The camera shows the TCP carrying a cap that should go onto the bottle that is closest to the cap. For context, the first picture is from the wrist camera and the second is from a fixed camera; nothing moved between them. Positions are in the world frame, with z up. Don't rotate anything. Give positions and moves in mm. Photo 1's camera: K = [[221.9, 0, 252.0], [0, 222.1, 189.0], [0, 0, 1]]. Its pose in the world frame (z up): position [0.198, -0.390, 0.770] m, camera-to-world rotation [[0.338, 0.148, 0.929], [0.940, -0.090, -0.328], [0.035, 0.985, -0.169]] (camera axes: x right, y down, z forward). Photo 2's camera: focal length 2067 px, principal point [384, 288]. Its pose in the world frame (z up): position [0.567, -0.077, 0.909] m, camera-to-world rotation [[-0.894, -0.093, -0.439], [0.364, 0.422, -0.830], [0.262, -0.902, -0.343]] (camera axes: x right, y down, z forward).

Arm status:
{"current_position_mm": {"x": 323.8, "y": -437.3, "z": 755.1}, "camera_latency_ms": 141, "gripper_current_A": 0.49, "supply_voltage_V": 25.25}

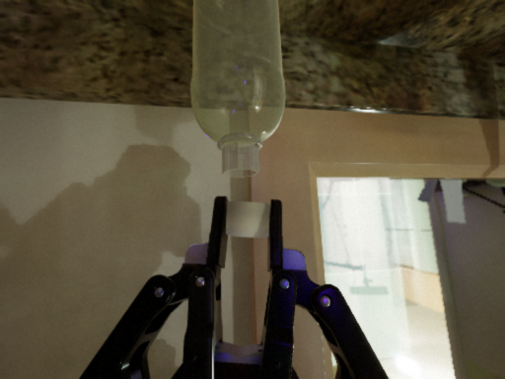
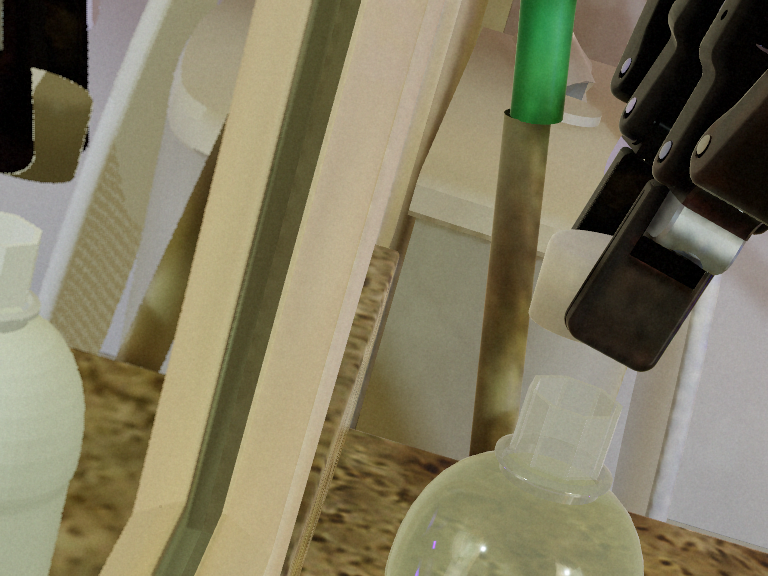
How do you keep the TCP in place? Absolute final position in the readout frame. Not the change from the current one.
{"x": 323.8, "y": -437.3, "z": 755.1}
